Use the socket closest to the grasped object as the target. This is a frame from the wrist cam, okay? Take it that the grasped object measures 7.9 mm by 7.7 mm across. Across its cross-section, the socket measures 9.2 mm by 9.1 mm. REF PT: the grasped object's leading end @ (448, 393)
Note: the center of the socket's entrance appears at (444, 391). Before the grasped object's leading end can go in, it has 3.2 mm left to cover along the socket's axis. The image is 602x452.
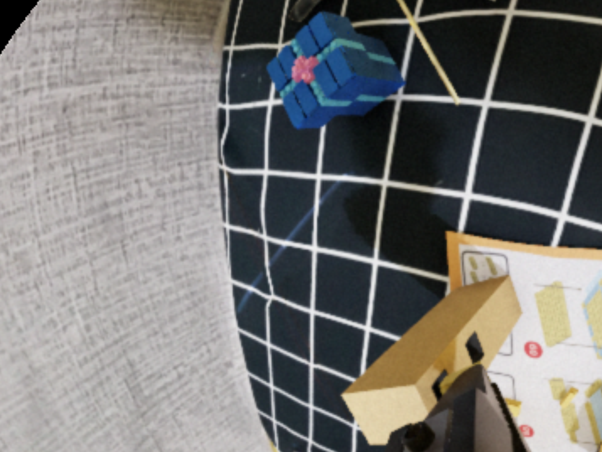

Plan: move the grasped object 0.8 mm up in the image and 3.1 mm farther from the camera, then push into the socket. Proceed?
Not yet. Swing the grasped object's back end 14° down in the image and 3° closer to the camera, pivoting on its leading end. Twist it 3° counterclockwise, as seen from its back end. Then make that move, and push it straight in.

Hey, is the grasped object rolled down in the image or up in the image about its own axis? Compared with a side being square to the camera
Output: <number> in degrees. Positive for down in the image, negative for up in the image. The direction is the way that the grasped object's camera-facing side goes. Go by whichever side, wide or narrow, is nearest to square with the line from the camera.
19

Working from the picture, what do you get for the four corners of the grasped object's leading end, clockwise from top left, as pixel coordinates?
(445, 375), (459, 397), (451, 411), (437, 388)

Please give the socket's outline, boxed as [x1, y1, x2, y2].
[431, 369, 456, 413]

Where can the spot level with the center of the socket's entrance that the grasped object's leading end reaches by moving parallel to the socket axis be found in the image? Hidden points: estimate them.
(439, 394)

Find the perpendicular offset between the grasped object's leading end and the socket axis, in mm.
3.2
